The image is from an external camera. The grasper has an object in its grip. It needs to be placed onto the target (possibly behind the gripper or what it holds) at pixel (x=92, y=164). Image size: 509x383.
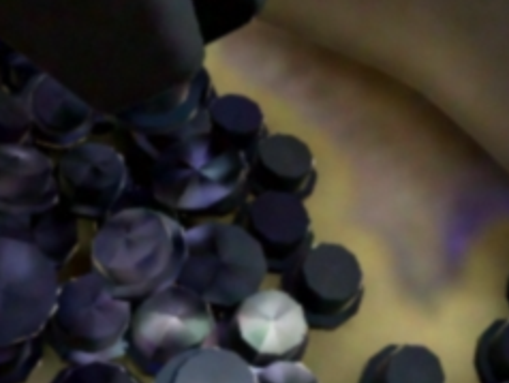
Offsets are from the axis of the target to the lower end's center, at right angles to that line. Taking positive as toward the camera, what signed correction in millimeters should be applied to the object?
-7.7 mm
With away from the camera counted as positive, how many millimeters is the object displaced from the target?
-7.7 mm
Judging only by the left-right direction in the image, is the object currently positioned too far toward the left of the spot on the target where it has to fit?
No
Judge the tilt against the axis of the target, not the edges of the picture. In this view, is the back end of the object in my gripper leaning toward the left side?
No
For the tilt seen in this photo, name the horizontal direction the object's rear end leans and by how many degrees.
Right, 6°
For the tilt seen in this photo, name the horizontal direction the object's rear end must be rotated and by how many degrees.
Left, 6°
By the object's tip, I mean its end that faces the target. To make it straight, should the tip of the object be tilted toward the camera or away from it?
The tip should be tilted 4° toward the camera.
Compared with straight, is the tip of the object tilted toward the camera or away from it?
The tip is tilted 4° away from the camera.
